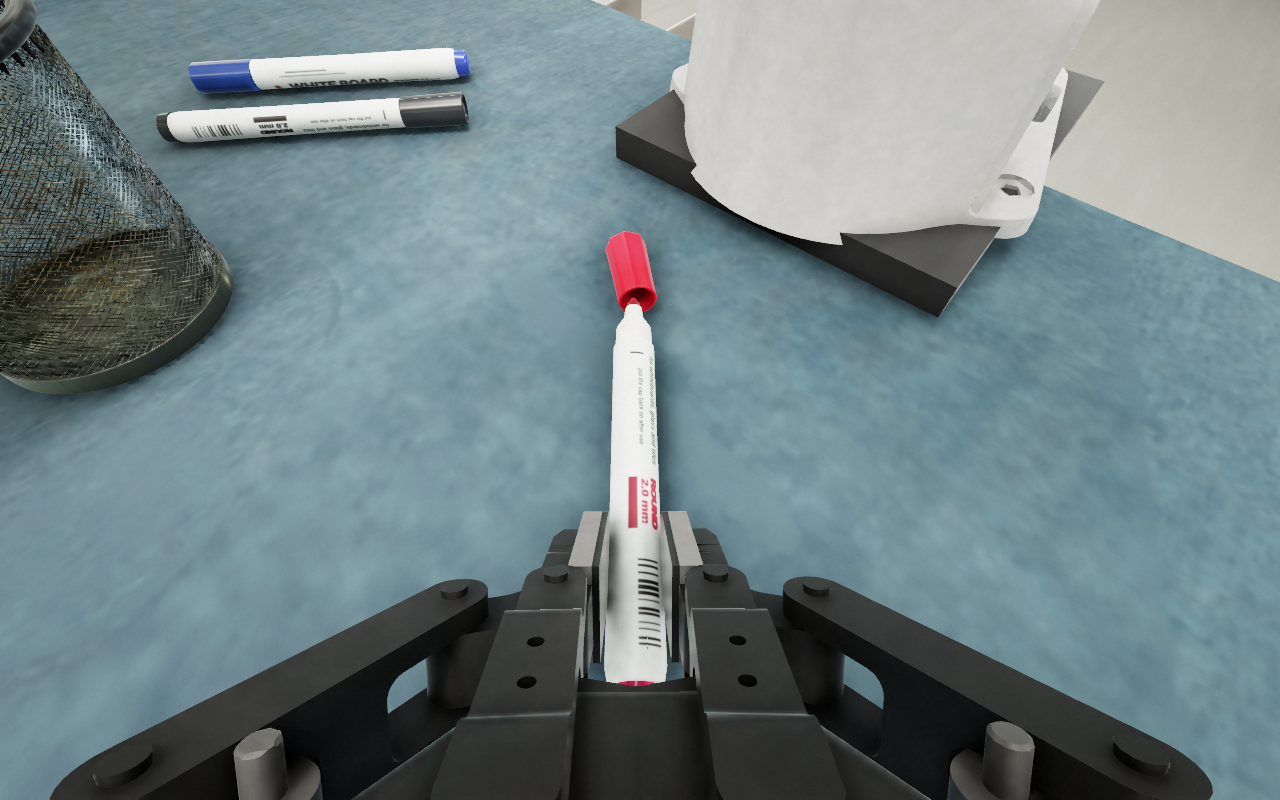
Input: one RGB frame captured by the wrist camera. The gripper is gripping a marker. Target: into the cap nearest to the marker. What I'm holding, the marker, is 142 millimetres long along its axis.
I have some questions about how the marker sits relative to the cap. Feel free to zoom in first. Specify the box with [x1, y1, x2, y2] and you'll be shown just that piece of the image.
[580, 270, 680, 370]
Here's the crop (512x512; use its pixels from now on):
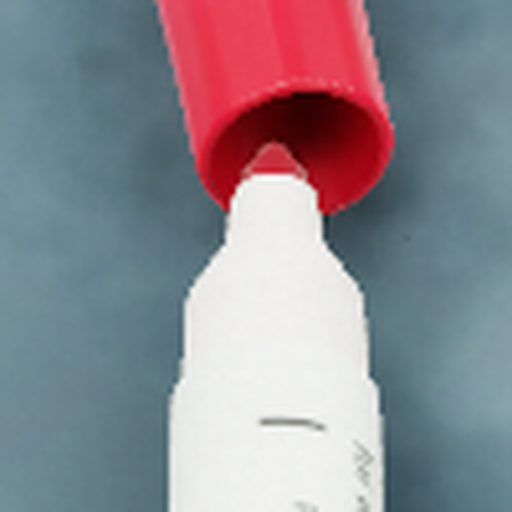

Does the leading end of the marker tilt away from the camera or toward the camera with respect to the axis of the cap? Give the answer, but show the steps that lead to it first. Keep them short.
Leading end at (274, 149)
30 mm back along its center line: (275, 448)
If it were straight, that would be at (343, 457)
The difference has a component of 19.8 px toward the camera
At about 8.88 px/mm, that's 19.8 / 8.88 = 2.2 mm
Its tail end leans asin(2.2 / 30) = 4° that way, so its leading end points away from the camera
So: away

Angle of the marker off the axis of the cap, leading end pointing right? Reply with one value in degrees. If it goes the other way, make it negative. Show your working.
Leading end at (274, 149)
30 mm back along its center line: (275, 448)
If it were straight, that would be at (343, 457)
The difference has a component of 63.1 px left
At about 14.41 px/mm, that's 63.1 / 14.41 = 4.4 mm
Its tail end leans asin(4.4 / 30) = 8° that way, so its leading end points right
So: 8

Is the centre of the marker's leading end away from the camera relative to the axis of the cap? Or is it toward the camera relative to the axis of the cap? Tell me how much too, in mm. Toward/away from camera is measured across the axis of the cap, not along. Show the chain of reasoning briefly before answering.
Leading end at (274, 149), cap at (296, 156)
Gap along the axis ≈ 1.4 mm
Pushed straight in, it lands at (271, 136)
Its miss has a component of 24.8 px toward the camera
Scale that way ≈ 9.25 px/mm
Offset = 24.8 / 9.25 = 2.7 mm
So: toward, 2.7 mm
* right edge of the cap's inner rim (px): (381, 136)
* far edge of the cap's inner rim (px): (309, 214)
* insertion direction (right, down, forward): [-0.17, -0.81, 0.56]
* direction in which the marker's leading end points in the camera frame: [-0.01, -0.80, 0.61]
